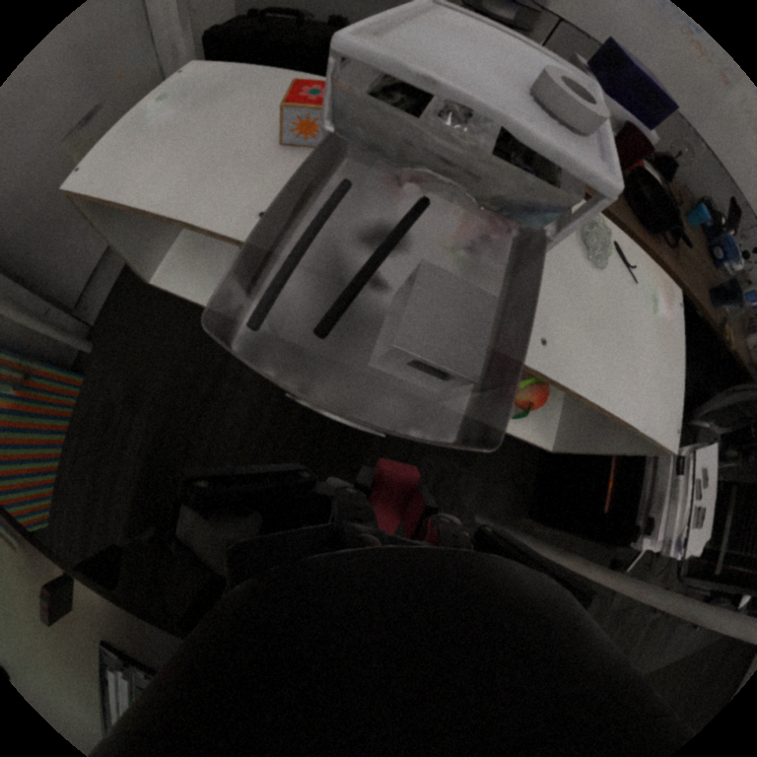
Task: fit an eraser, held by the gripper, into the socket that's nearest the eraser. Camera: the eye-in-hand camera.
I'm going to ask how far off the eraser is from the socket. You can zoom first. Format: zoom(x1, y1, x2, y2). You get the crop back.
zoom(240, 330, 540, 630)
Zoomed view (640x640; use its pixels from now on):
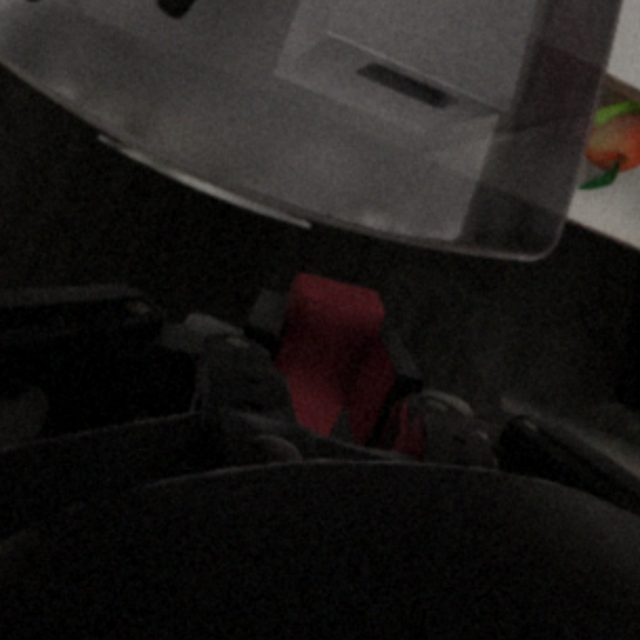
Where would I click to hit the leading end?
[342, 290]
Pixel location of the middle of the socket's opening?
[408, 87]
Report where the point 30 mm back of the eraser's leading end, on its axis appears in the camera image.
[301, 386]
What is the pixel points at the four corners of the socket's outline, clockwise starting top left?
[353, 72], [373, 61], [465, 101], [439, 109]
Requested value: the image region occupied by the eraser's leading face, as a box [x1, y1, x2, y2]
[297, 268, 388, 313]
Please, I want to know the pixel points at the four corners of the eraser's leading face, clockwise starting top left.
[297, 268], [379, 289], [388, 313], [301, 292]
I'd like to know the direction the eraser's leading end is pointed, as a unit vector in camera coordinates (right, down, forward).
[0.32, -0.92, -0.23]
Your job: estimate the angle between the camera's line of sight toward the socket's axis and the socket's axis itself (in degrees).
74 degrees
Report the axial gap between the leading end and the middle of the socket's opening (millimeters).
50.3 mm
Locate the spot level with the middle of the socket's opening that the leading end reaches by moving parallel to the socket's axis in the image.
[406, 95]
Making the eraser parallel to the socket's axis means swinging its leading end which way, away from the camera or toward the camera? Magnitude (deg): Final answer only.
away, 25 degrees
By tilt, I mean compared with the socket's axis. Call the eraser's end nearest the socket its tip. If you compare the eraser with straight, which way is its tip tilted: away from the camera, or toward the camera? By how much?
Toward the camera, 25 degrees
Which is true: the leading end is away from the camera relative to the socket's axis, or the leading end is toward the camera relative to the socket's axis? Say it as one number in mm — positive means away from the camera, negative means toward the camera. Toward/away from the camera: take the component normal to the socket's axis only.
7.7
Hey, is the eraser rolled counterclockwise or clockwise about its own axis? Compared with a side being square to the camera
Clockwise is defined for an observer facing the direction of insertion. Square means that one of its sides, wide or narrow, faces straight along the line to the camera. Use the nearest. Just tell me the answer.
clockwise
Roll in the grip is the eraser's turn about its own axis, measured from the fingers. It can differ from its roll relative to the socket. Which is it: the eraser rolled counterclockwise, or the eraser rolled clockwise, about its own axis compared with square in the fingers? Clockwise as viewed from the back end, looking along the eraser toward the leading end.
clockwise
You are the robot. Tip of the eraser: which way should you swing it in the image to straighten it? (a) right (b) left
b
